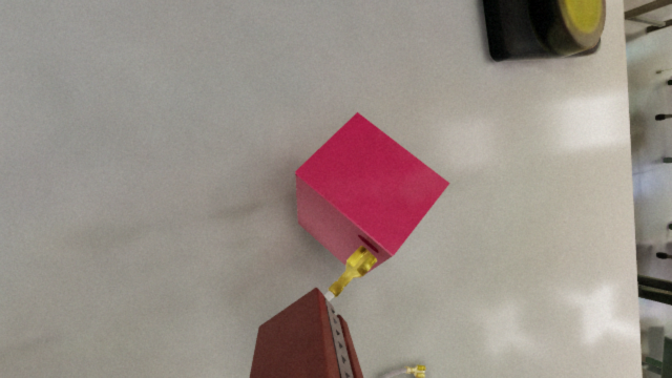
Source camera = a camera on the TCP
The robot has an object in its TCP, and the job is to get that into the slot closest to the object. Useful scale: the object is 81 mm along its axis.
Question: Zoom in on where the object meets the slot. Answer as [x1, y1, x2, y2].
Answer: [330, 210, 440, 320]
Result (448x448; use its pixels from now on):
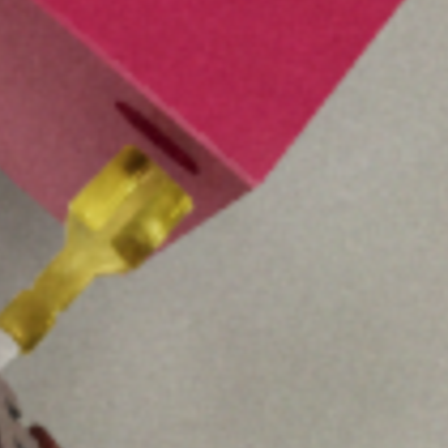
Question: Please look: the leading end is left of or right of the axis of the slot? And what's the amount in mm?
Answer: 2.0 mm right
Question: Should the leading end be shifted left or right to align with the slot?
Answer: left
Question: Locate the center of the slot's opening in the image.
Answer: [157, 137]
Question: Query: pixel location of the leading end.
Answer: [163, 170]
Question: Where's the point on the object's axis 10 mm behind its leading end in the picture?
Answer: [86, 262]
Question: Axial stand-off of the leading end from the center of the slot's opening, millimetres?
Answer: 1.7 mm
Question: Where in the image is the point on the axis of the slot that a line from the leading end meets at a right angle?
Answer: [144, 153]
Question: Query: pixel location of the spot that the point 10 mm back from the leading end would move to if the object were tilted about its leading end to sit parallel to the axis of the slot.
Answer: [83, 267]
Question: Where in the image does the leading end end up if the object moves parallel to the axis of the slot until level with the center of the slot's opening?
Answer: [176, 154]
